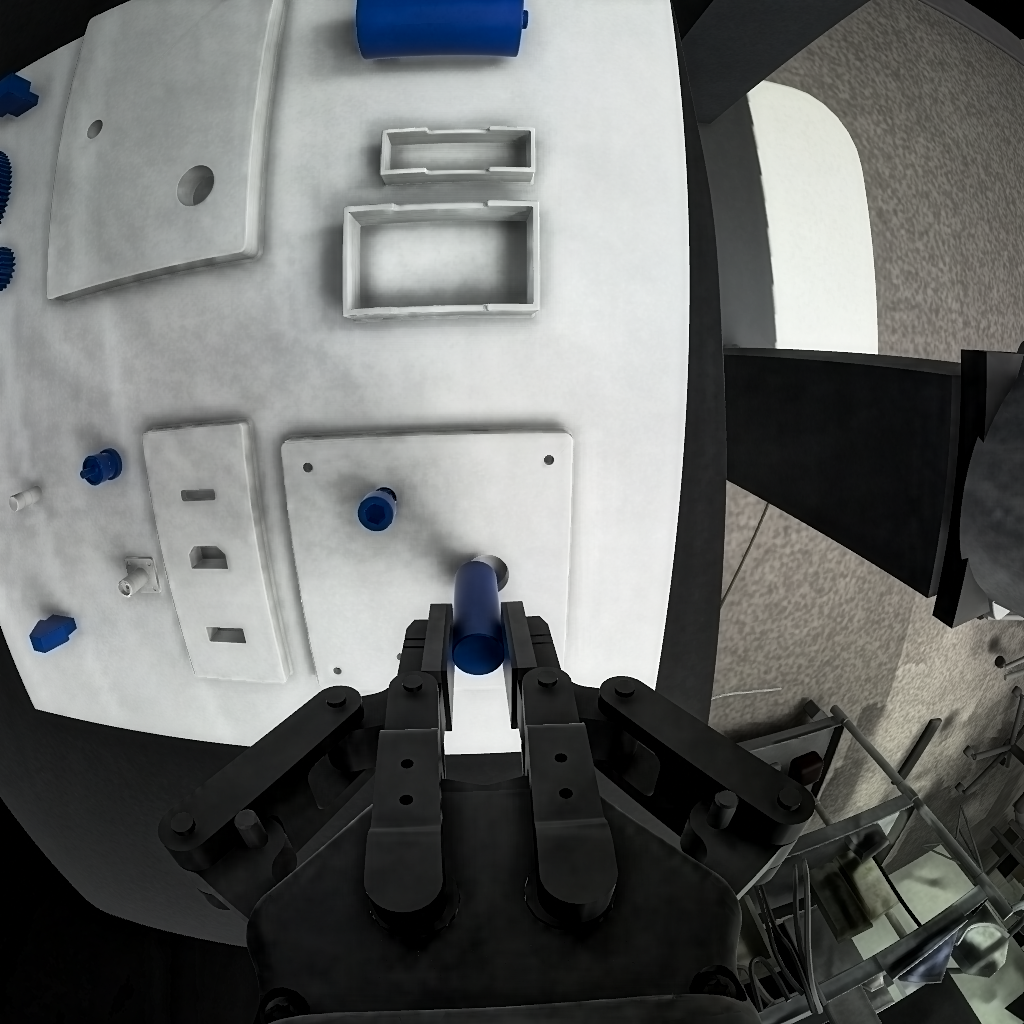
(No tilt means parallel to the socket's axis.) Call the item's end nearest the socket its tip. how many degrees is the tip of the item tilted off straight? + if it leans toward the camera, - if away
+4°

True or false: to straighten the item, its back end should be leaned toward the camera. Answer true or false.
true

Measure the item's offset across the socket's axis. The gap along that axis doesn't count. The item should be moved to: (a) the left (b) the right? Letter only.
b

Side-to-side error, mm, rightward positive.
-4.4 mm
